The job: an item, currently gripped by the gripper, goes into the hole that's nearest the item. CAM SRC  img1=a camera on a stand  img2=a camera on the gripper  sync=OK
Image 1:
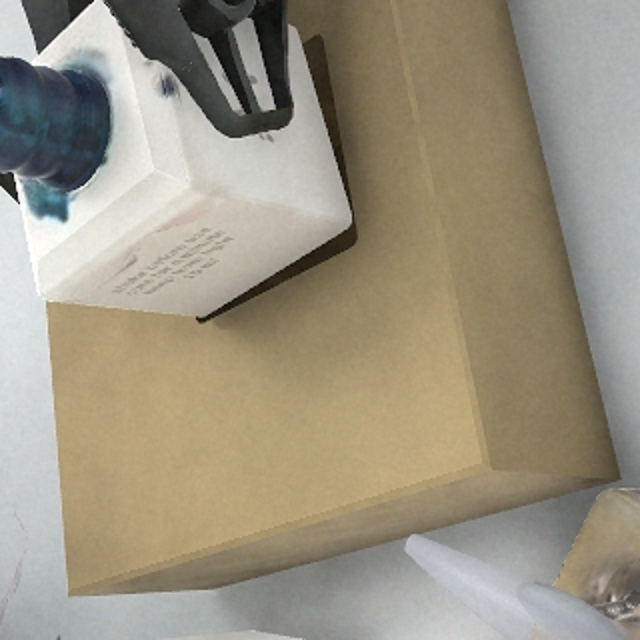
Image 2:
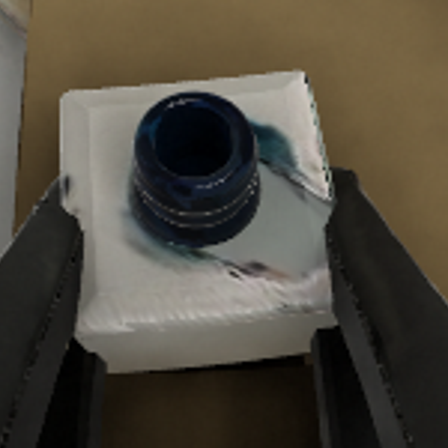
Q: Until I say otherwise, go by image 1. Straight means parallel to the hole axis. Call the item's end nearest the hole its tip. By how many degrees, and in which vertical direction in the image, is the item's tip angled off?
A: 3° up
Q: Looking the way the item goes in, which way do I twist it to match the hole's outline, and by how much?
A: Clockwise, 4°
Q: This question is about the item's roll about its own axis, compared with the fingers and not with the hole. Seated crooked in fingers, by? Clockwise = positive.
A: -6°
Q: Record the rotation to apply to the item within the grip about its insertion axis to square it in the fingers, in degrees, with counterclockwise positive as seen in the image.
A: -6°
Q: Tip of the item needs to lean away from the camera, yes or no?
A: No
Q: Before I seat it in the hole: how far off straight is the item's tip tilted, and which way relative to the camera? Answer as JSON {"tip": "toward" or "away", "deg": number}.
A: {"tip": "away", "deg": 4}
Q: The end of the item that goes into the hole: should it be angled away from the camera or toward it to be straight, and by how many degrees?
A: Toward the camera, 4°
